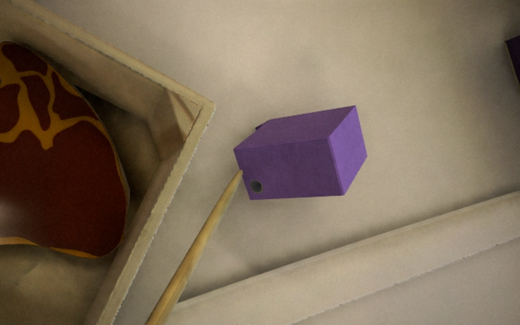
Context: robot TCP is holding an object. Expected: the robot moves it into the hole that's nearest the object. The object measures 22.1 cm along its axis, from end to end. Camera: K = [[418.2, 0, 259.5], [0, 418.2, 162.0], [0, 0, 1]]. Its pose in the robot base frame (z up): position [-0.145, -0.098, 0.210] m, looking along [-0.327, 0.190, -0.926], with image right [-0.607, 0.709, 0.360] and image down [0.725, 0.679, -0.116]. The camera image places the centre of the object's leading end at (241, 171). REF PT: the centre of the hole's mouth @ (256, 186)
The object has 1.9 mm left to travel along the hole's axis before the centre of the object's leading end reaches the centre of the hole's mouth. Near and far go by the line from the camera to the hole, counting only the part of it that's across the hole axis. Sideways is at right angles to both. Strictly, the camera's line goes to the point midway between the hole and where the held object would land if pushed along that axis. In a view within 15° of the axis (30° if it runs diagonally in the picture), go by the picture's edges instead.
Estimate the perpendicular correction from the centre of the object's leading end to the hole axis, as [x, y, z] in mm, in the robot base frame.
[1.7, 9.3, 0.5]

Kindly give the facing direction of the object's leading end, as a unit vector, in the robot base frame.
[-0.81, -0.02, -0.58]

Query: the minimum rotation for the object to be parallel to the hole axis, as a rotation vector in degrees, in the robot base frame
[7, 3, -9]

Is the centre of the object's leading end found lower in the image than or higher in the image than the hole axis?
higher

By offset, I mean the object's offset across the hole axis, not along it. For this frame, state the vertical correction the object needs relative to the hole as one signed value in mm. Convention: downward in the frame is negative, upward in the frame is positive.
-9.4 mm

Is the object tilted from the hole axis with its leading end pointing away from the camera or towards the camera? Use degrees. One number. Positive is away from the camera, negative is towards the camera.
+2

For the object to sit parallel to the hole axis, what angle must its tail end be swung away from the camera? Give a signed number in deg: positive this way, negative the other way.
+2

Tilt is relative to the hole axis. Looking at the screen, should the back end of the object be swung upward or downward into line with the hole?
upward

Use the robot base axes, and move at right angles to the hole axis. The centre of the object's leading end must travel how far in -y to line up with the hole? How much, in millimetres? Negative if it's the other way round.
-9.3

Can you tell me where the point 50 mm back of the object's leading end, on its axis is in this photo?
(194, 254)

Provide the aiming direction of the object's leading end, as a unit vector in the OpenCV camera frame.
[0.27, -0.53, 0.80]

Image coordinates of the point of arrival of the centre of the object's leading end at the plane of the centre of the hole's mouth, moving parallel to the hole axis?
(243, 169)

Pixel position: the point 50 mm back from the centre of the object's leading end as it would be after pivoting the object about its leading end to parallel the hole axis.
(168, 236)
